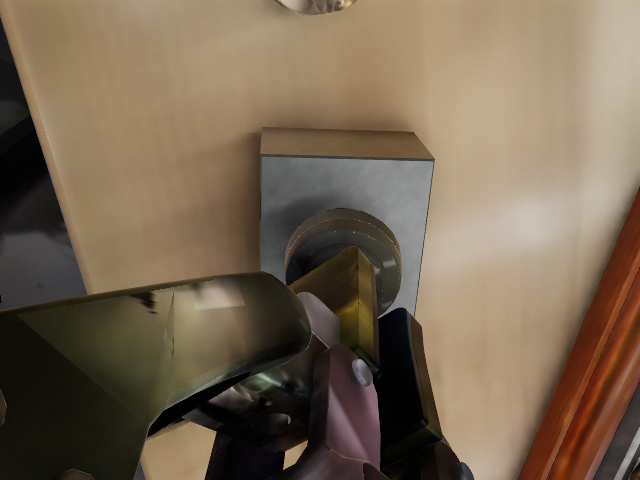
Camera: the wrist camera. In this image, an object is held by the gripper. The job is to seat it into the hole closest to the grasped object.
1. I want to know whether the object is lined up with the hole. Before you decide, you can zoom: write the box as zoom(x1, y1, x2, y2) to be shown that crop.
zoom(170, 90, 460, 380)
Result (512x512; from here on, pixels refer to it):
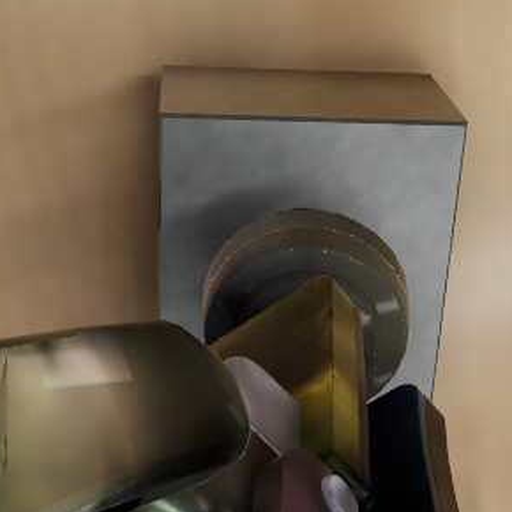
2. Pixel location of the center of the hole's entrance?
x=302, y=298
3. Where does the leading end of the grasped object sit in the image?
x=305, y=302
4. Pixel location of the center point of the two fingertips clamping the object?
x=322, y=381
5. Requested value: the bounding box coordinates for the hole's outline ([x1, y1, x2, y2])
[205, 208, 398, 382]
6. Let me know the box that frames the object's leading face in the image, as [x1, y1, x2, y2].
[203, 209, 408, 387]
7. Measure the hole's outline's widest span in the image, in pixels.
195 px
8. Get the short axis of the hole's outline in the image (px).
173 px
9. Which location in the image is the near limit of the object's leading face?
x=285, y=210
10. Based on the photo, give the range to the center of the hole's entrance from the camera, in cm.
18.5 cm
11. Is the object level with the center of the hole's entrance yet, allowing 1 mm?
no
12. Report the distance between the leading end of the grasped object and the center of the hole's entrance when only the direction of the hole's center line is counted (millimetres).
16.6 mm
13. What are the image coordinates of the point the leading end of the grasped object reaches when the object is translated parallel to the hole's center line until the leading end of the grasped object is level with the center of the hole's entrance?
x=295, y=257
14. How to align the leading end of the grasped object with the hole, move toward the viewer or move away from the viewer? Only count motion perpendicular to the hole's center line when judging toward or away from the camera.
away
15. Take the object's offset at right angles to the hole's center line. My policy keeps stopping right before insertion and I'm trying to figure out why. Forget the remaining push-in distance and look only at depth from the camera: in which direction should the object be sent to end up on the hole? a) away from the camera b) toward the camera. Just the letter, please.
a
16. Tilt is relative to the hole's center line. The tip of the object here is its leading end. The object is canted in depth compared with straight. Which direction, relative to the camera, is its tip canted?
Toward the camera
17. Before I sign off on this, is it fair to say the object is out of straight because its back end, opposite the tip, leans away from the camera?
Yes
